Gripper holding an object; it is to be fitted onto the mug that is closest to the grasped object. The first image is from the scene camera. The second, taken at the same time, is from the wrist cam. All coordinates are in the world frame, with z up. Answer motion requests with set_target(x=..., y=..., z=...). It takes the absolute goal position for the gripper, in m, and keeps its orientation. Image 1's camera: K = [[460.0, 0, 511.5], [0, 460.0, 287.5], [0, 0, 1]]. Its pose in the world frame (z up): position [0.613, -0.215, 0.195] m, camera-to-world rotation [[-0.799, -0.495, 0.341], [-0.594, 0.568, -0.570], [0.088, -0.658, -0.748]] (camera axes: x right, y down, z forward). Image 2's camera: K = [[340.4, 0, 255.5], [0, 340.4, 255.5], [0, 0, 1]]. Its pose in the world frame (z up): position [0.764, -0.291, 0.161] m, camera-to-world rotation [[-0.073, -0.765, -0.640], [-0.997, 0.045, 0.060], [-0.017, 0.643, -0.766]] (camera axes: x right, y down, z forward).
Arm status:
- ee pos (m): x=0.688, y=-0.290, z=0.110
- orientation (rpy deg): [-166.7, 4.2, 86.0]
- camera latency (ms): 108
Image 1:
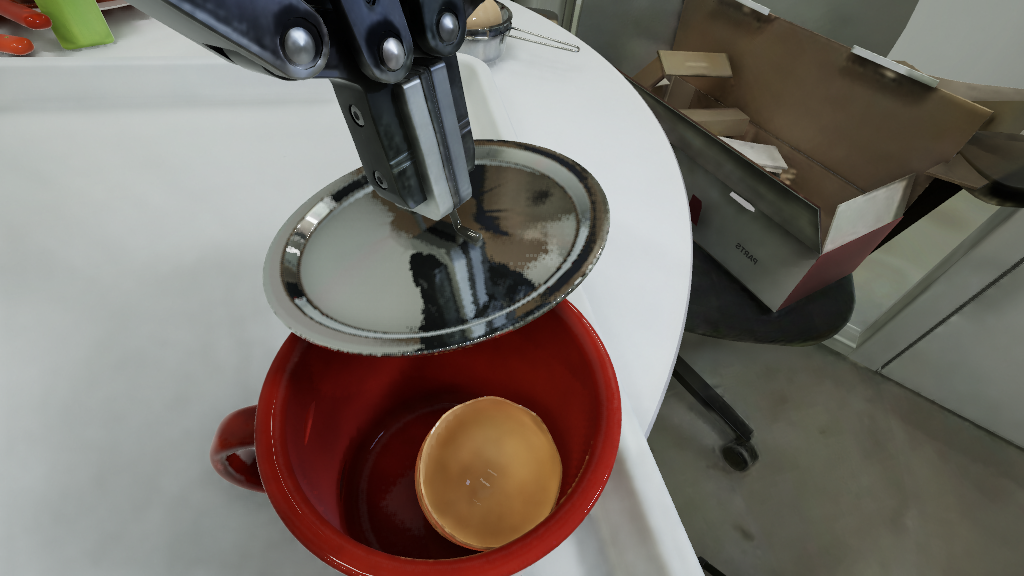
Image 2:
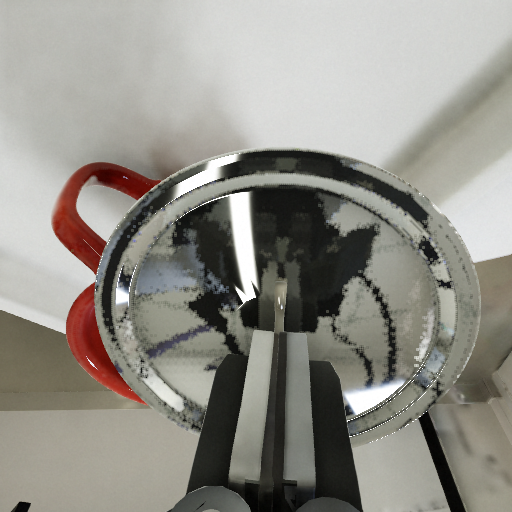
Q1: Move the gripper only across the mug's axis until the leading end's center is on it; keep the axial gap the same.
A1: set_target(x=0.657, y=-0.259, z=0.110)

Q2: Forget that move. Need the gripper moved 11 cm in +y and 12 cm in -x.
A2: set_target(x=0.568, y=-0.180, z=0.110)
